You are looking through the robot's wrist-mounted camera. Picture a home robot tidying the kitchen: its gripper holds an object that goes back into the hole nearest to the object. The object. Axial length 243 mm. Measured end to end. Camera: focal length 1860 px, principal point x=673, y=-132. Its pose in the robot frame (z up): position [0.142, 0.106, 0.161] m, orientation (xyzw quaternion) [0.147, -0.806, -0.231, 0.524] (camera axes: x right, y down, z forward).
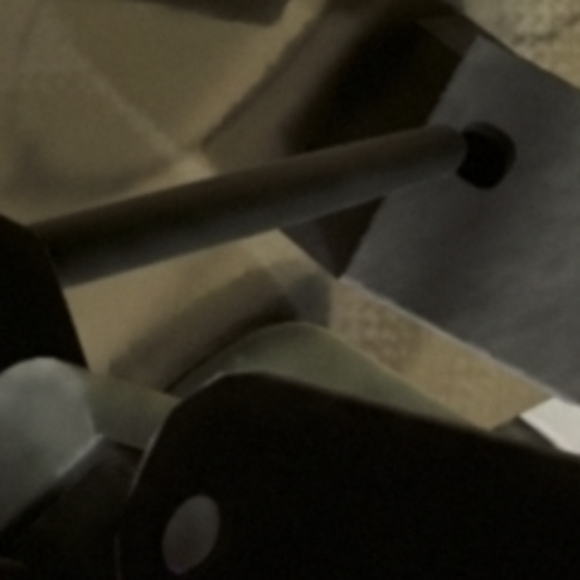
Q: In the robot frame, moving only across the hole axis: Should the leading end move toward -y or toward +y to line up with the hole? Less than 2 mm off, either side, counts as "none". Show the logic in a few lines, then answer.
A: Move to the right ≈ 6.9 mm, along [-0.57, -0.39, 0.72]
Move toward the bottom of the picture ≈ 0.0 mm, along [0.22, 0.77, 0.59]
y: 6.9 × -0.39 + 0.0 × 0.77 = -2.7 mm
Answer: -y
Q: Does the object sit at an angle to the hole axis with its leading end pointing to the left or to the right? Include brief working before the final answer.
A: Leading end at x=445, y=148
50 mm back along its center line: x=344, y=176
If it were straight, that would be at x=471, y=115
The difference has a component of 123.4 px to the left
At about 7.49 px/mm, that's 123.4 / 7.49 = 16.5 mm
Its back end leans asin(16.5 / 50) = 19° that way, so its leading end points to the right
Answer: right
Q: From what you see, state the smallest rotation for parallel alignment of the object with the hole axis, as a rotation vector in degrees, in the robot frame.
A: [1, -11, -18]
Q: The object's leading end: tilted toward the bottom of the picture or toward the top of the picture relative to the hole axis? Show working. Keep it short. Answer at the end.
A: Leading end at x=445, y=148
50 mm back along its center line: x=344, y=176
If it were straight, that would be at x=471, y=115
The difference has a component of 60.6 px toward the bottom of the picture
At about 7.48 px/mm, that's 60.6 / 7.48 = 8.1 mm
Its back end leans asin(8.1 / 50) = 9° that way, so its leading end points toward the top of the picture
Answer: up
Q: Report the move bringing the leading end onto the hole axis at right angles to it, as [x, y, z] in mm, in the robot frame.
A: [-3.9, -2.7, 5.0]
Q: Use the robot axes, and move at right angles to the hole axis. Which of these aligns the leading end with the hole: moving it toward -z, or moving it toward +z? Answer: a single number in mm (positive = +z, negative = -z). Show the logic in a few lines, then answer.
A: Move to the right ≈ 6.9 mm, along [-0.57, -0.39, 0.72]
Move toward the bottom of the picture ≈ 0.0 mm, along [0.22, 0.77, 0.59]
z: 6.9 × 0.72 + 0.0 × 0.59 = 5.0 mm
Answer: 5.0
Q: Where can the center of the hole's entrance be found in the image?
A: x=482, y=154
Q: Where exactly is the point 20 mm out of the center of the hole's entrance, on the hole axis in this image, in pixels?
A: x=494, y=143
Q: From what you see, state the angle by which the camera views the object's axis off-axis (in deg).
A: 16 degrees
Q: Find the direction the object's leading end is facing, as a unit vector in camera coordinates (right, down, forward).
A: [0.15, 0.08, 0.99]
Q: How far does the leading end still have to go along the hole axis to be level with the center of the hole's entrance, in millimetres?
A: Can't tell exactly when looking along the axis: roughly 0 to 26 mm. A look from the side would settle it.
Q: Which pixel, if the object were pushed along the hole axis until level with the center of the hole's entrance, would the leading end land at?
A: x=441, y=154
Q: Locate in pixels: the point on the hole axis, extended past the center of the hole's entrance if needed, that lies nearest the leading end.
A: x=488, y=149
